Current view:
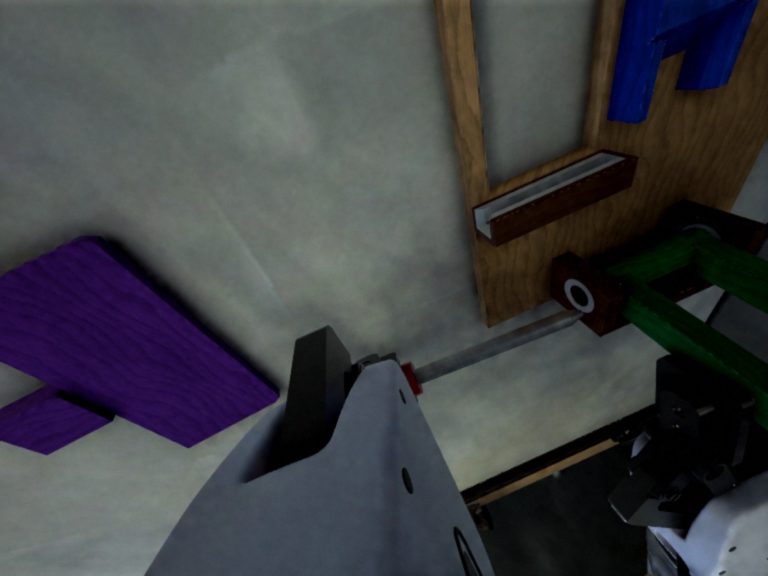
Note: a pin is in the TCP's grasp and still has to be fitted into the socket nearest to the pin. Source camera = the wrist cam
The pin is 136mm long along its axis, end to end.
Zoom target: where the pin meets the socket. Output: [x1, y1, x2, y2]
[520, 260, 640, 380]
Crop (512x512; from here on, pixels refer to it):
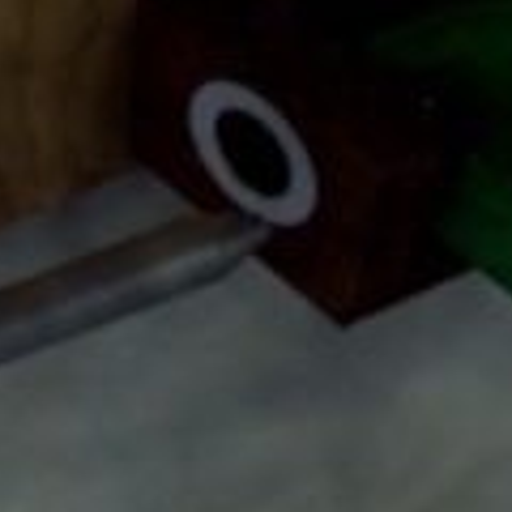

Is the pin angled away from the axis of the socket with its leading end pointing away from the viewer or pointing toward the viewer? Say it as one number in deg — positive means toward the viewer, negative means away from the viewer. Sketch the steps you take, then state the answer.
Leading end at [262, 224]
30 mm back along its center line: [33, 313]
If it were straight, that would be at [46, 320]
The difference has a component of 9.4 px away from the viewer
At about 2.93 px/mm, that's 9.4 / 2.93 = 3.2 mm
Its rear end leans asin(3.2 / 30) = 6° that way, so its leading end points toward the viewer
So: 6

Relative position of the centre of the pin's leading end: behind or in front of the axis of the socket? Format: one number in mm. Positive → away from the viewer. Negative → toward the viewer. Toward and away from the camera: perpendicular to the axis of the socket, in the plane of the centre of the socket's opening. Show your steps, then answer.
Leading end at [262, 224], socket at [251, 152]
Gap along the axis ≈ 7.8 mm
Pushed straight in, it lands at [318, 198]
Its miss has a component of 29.2 px toward the viewer
Scale that way ≈ 4.54 px/mm
Offset = 29.2 / 4.54 = 6.4 mm
So: -6.4

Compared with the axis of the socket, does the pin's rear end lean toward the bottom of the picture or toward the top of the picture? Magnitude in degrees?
Up, 3°
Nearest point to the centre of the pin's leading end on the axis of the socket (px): [198, 175]
